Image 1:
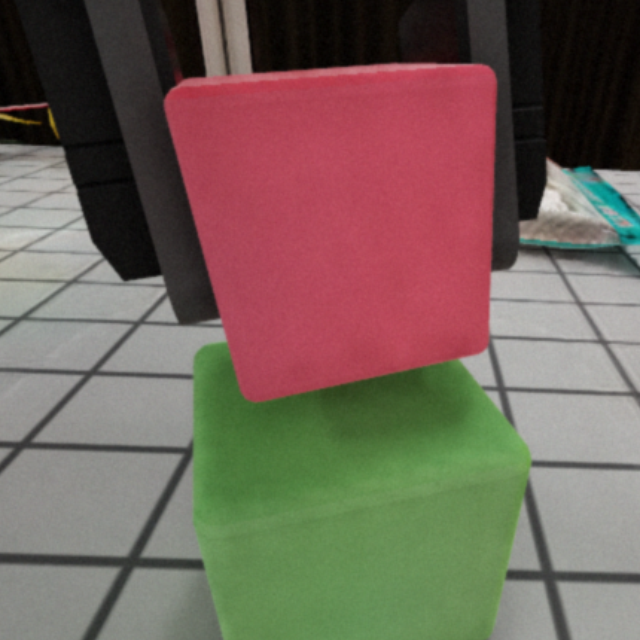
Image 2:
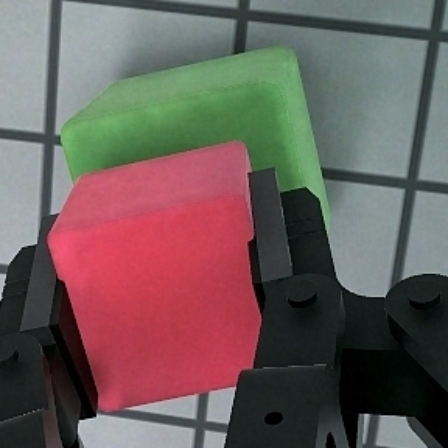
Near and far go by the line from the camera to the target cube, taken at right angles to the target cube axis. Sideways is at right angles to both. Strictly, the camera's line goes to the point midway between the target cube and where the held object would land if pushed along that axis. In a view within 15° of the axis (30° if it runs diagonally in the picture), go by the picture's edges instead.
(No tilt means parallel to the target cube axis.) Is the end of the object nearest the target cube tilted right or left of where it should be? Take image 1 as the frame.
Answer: right
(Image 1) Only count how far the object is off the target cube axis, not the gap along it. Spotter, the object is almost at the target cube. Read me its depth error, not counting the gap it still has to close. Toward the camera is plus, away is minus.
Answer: -2.5 mm
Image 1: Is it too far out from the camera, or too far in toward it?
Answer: Too far out from the camera, 2.5 mm.
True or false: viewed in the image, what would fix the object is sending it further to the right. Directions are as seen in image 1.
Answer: False
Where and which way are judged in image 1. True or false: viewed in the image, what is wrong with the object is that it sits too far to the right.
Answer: True
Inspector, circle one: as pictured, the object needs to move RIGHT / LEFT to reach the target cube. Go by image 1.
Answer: Left
